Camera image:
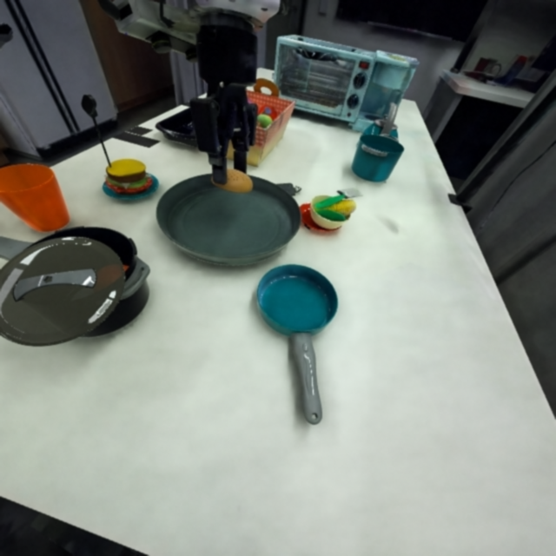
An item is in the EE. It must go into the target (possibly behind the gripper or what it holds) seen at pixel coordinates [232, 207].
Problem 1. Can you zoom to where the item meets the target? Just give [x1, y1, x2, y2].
[120, 160, 360, 400]
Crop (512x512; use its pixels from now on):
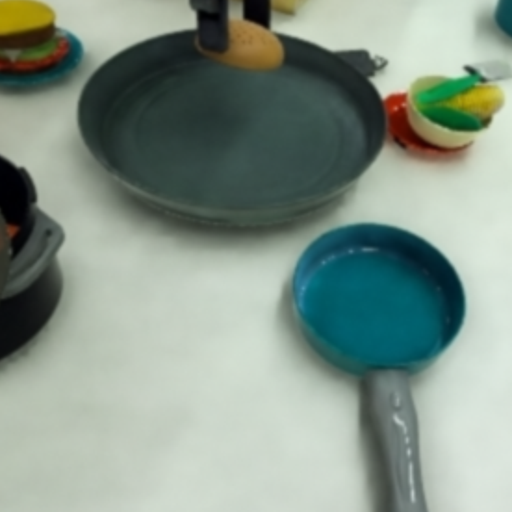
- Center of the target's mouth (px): (240, 101)
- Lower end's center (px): (239, 53)
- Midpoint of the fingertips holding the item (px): (236, 47)
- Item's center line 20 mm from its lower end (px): (243, 26)
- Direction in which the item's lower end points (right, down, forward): [-0.27, 0.77, 0.58]
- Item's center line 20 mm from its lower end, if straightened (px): (238, 27)
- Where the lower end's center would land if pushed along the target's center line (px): (240, 99)
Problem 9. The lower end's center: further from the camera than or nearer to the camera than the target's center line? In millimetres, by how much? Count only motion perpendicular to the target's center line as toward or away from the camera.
Unclear from this view: somewhere between 6.0 mm nearer and 5.0 mm further. I'd look again from closer, or from another side.
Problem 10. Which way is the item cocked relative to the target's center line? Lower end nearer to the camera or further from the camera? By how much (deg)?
Nearer, 11.1°
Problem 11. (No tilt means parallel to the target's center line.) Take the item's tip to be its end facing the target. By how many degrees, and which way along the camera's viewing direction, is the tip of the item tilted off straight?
11.1° toward the camera
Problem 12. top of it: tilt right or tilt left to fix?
left
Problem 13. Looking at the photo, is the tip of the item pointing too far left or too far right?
It's pointing too far left.
